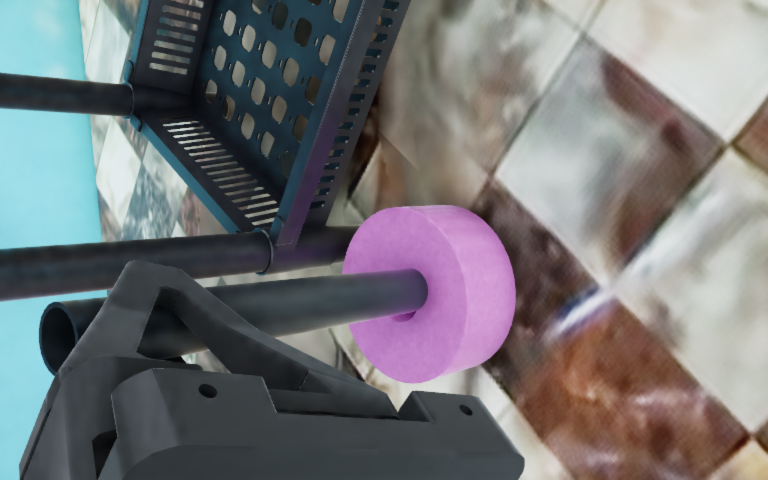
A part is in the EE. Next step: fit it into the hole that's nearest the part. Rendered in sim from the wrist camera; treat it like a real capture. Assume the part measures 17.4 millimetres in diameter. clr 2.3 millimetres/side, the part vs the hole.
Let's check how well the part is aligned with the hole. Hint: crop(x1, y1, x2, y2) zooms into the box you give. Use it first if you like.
crop(250, 110, 500, 360)
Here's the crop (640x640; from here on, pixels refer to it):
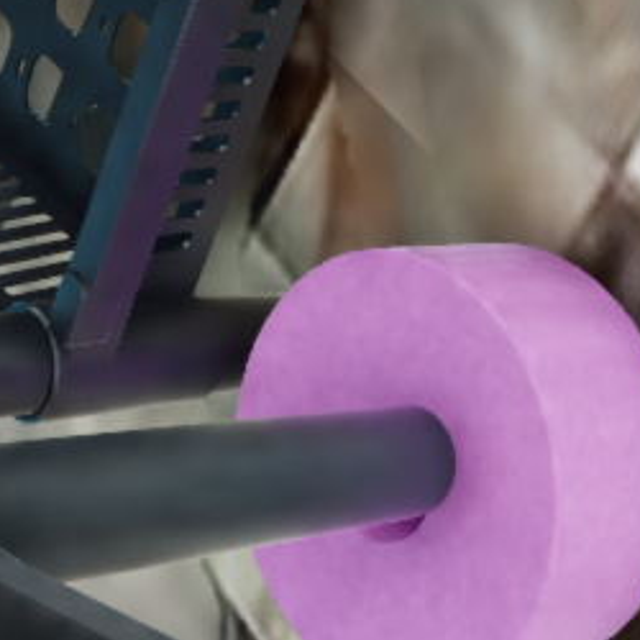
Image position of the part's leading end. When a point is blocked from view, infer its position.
(408,460)
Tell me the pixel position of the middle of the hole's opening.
(380,475)
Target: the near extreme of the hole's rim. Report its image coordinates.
(430,466)
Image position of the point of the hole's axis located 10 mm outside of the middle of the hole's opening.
(336,482)
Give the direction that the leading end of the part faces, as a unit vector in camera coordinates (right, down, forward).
[0.60, -0.02, 0.80]
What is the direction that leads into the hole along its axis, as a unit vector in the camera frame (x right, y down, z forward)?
[0.71, -0.06, 0.70]
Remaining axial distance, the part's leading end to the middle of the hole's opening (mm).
4 mm
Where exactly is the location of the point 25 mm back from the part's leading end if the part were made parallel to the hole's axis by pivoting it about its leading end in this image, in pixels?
(289,480)
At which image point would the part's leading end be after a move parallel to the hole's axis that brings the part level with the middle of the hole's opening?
(425,457)
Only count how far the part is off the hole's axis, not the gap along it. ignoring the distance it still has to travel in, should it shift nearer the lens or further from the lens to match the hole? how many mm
further from the lens, 10 mm
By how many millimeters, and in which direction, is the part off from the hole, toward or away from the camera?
10 mm toward the camera
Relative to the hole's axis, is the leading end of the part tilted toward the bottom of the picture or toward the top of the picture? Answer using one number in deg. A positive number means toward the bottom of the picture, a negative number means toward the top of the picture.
+1
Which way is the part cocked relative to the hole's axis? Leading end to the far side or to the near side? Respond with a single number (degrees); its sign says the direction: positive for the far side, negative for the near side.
+9
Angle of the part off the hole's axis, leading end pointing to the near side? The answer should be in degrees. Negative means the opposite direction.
-9
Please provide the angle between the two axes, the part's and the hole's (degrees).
9
